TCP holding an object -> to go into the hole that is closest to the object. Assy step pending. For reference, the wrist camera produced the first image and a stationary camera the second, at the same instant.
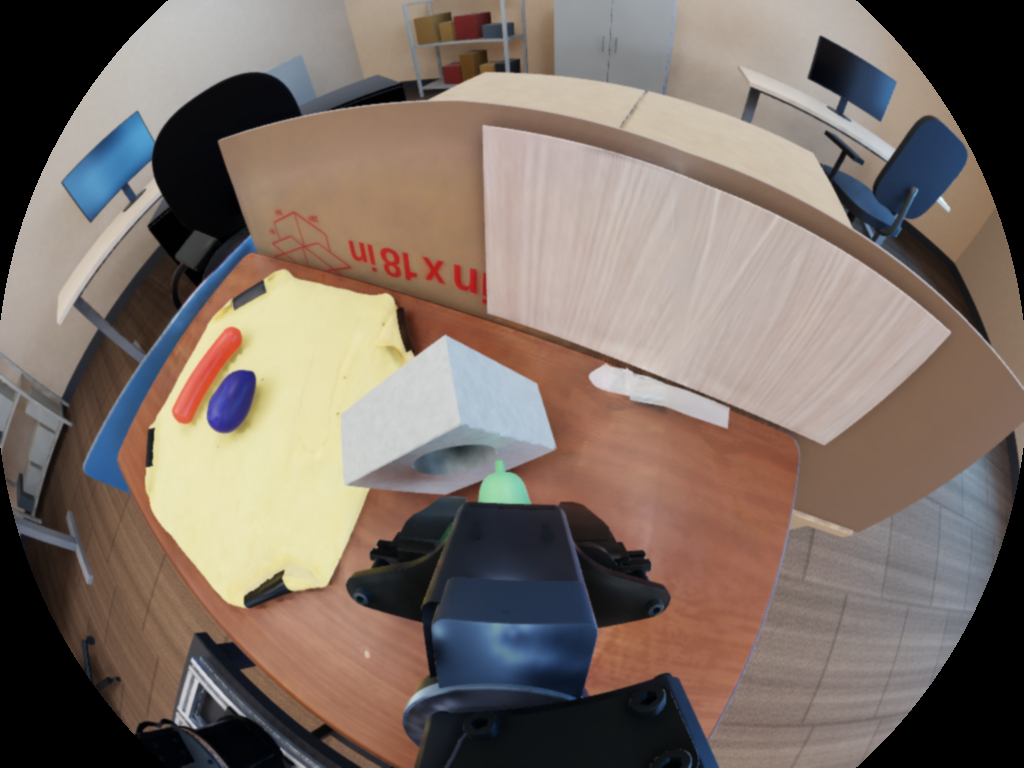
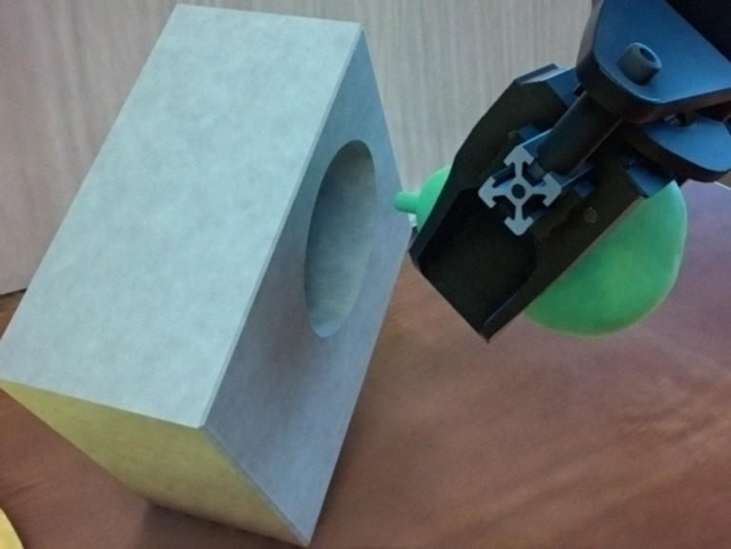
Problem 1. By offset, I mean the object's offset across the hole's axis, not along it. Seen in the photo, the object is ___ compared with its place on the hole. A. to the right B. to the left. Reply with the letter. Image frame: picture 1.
A
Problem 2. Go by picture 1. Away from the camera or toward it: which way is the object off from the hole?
toward
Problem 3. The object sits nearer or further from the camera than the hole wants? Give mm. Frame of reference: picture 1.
Nearer, 2.3 mm.
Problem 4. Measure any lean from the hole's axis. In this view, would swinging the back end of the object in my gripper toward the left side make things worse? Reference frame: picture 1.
Yes
